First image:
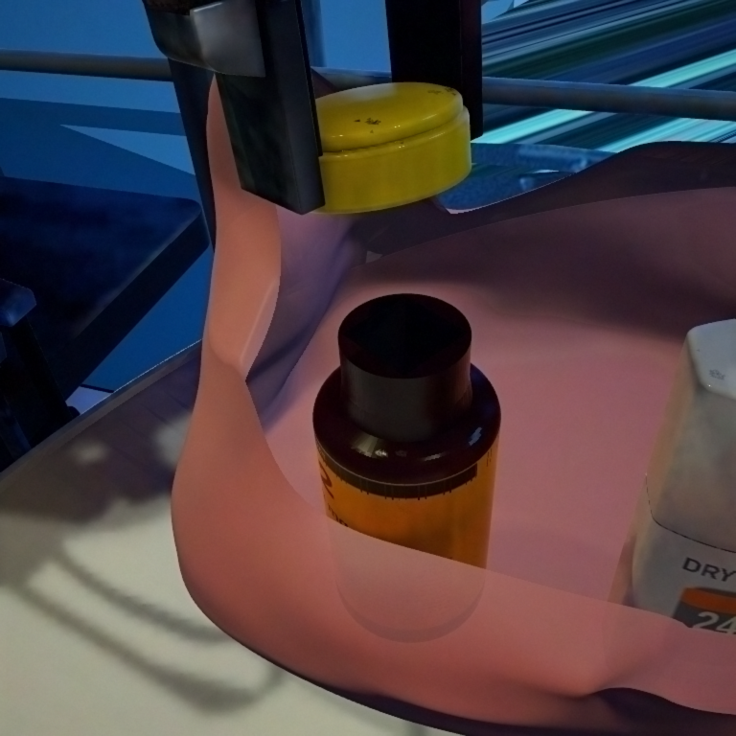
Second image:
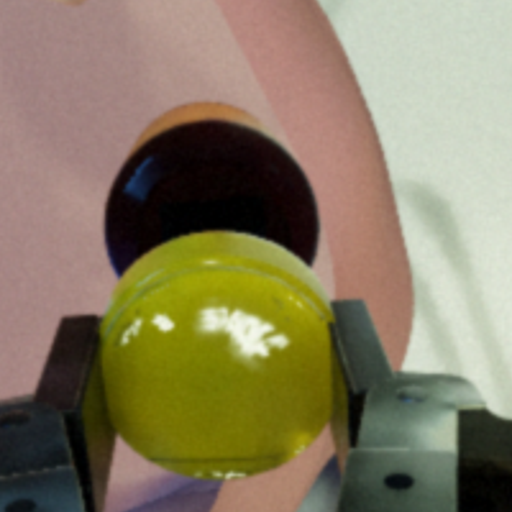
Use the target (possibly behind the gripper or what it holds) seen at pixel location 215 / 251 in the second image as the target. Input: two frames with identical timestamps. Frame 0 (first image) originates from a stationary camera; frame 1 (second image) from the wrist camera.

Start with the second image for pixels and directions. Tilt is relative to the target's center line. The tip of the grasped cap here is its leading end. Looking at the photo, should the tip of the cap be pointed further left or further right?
It should be pointed further left.

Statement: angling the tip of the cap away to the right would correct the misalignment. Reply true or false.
false

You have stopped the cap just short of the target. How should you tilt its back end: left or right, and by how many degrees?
Right, 2°

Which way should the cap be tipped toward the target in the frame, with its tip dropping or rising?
dropping

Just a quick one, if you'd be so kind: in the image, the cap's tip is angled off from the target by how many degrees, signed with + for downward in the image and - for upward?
-13°

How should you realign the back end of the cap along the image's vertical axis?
Tilt it up

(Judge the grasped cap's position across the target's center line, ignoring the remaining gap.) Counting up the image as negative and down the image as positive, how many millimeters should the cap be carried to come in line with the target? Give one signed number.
-8 mm

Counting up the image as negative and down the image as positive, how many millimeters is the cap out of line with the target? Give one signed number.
+8 mm
